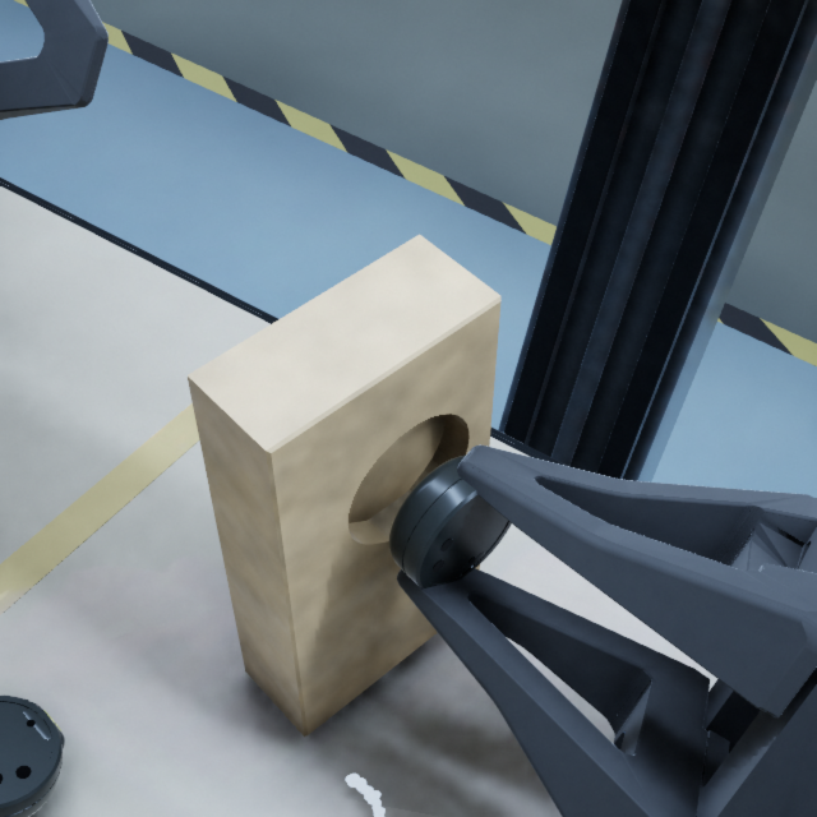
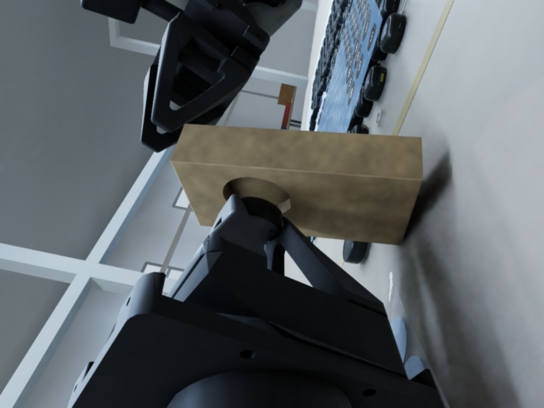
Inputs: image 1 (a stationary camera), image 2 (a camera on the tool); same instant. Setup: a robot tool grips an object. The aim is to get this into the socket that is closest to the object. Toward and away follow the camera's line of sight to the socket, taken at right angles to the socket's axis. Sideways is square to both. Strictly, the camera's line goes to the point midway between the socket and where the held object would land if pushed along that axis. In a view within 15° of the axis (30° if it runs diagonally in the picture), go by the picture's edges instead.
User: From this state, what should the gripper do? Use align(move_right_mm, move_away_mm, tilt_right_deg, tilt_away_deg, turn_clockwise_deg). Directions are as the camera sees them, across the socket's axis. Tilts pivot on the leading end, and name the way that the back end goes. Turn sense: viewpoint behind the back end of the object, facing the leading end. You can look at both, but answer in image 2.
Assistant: align(-0.4, 0.2, 0, 0, 0)
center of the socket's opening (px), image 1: (410, 481)
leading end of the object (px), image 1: (430, 500)
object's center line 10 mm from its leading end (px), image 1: (462, 529)
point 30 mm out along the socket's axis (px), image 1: (508, 569)
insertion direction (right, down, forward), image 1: [-0.67, -0.57, 0.48]
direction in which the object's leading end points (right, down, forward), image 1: [-0.66, -0.58, 0.48]
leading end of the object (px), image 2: (255, 208)
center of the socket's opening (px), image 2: (257, 198)
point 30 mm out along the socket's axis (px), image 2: (245, 250)
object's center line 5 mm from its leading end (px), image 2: (253, 217)
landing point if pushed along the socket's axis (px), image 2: (257, 198)
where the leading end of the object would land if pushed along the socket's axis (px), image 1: (410, 482)

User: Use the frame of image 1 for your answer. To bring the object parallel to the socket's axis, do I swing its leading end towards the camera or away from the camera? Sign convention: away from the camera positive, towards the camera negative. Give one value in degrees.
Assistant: 0.2
